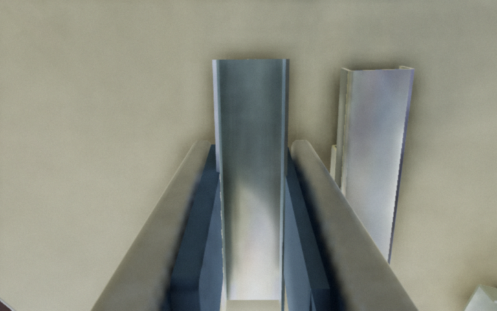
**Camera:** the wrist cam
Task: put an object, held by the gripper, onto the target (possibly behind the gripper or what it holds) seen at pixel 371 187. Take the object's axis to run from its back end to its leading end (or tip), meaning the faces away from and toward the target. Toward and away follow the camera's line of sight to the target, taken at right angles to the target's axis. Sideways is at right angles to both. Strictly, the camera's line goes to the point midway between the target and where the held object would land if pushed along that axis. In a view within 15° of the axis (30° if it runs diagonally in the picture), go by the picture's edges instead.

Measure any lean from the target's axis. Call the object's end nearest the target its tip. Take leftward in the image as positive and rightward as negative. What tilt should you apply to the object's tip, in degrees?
-2°

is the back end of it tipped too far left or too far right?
right

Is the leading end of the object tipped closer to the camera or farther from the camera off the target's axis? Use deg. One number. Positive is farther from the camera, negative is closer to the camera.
4

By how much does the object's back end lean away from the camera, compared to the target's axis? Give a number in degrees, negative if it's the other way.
-4

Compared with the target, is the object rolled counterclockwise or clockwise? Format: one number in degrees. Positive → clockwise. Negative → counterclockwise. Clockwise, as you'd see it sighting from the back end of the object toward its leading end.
1

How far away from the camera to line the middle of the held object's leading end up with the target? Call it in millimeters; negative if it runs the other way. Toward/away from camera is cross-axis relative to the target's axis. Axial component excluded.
11

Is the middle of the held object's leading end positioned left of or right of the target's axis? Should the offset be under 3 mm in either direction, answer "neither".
left
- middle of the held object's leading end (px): [251, 190]
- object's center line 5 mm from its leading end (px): [252, 200]
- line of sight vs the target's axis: 31°
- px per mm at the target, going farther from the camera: 4.2
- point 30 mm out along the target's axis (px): [447, 284]
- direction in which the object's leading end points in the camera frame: [0.00, -0.27, 0.96]
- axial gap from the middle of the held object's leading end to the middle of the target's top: 4 mm
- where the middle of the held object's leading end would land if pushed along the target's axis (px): [251, 181]
